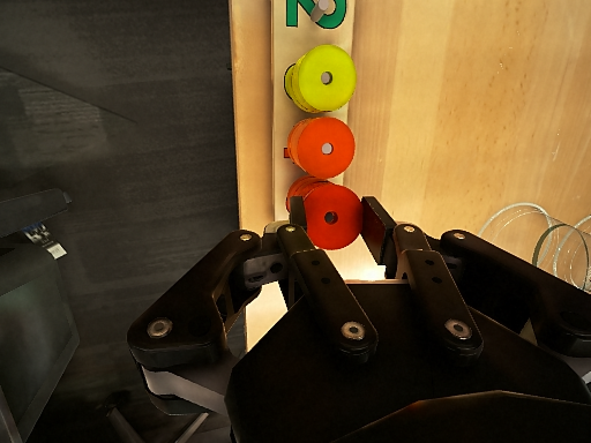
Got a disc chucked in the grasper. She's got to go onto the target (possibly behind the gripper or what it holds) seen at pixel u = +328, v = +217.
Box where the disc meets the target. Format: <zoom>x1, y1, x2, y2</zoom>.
<zoom>280, 130, 400, 250</zoom>
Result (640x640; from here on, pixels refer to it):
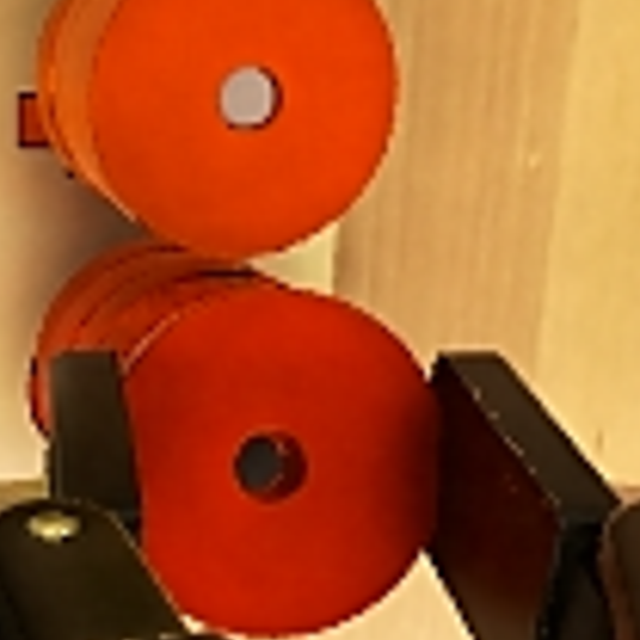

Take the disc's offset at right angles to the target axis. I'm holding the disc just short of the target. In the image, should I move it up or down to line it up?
down

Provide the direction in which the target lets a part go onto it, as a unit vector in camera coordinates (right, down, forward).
[-0.19, -0.31, 0.93]

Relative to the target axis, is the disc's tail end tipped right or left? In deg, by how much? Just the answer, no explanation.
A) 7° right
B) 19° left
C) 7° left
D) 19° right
C

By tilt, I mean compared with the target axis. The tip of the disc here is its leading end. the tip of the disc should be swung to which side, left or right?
left

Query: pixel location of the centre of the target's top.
(255, 463)

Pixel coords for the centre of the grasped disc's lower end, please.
(258, 458)

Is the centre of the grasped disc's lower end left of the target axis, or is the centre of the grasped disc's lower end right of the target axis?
Left

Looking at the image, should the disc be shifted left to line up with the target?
No

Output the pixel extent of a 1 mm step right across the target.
8.2

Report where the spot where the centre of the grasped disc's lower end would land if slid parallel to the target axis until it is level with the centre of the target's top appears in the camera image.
(237, 437)

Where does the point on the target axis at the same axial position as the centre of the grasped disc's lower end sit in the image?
(277, 485)

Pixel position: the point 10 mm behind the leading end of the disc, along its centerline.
(276, 465)

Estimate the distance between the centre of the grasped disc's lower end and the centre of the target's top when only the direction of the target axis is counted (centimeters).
0.82 cm

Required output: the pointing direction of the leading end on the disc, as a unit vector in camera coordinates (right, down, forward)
[-0.06, -0.10, 0.99]

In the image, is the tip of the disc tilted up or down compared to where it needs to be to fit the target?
down

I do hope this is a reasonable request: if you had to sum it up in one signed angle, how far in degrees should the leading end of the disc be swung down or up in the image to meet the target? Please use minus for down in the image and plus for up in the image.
+13°

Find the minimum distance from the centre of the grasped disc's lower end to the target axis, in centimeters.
0.40 cm
